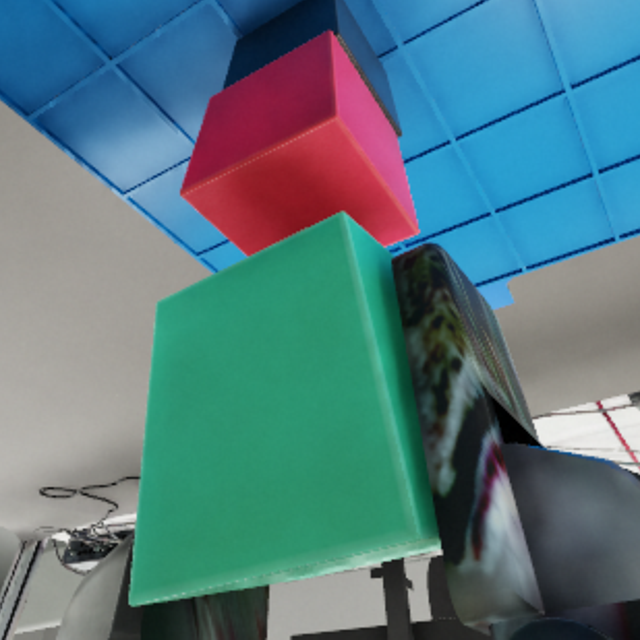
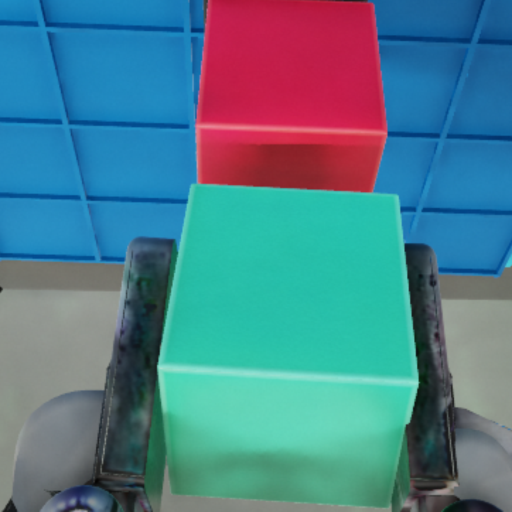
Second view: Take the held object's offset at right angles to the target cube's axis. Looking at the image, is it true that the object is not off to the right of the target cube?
No

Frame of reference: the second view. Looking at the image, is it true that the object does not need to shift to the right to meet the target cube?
Yes

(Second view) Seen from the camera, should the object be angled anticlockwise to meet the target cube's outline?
No

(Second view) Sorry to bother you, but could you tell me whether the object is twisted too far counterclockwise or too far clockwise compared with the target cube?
Counterclockwise

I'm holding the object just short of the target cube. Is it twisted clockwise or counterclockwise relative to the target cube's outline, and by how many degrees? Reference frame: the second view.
Counterclockwise, 2 degrees.

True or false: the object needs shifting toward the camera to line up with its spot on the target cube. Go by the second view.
False

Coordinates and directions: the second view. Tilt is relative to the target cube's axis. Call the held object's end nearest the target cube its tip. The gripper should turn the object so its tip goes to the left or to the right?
So the tip goes to the left.

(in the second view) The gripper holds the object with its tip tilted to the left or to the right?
The tip is tilted to the right.

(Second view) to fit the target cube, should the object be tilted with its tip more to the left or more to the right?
left

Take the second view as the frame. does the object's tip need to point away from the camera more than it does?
no
